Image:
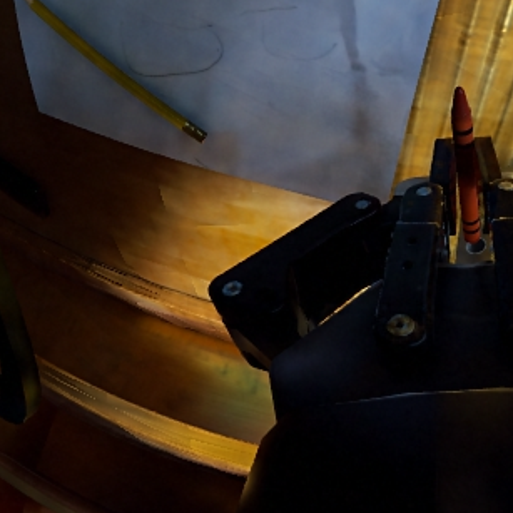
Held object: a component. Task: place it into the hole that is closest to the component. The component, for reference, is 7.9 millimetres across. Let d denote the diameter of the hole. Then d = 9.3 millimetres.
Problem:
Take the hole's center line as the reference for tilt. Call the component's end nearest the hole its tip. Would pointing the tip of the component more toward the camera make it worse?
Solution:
No
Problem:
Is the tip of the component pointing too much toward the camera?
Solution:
No
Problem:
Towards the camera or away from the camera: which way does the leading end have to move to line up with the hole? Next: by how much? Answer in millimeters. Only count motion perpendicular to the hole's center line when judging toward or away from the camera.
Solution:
Away, 1.7 mm
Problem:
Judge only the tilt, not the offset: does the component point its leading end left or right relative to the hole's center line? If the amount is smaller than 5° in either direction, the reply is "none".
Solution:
Left
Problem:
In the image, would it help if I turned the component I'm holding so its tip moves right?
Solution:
Yes
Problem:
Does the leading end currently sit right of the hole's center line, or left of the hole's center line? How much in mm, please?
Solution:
Left, 0.7 mm
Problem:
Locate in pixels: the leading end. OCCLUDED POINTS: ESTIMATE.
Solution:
(472, 237)
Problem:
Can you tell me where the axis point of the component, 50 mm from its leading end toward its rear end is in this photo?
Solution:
(465, 162)
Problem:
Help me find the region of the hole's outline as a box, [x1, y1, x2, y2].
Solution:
[466, 238, 485, 253]
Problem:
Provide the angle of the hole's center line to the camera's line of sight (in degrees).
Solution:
39°
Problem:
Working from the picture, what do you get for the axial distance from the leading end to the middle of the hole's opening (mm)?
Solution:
8.9 mm
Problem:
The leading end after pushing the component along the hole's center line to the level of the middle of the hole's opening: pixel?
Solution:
(475, 248)
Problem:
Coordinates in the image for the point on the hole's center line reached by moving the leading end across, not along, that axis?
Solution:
(472, 234)
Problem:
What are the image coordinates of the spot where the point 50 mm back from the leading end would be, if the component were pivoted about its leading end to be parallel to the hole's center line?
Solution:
(446, 162)
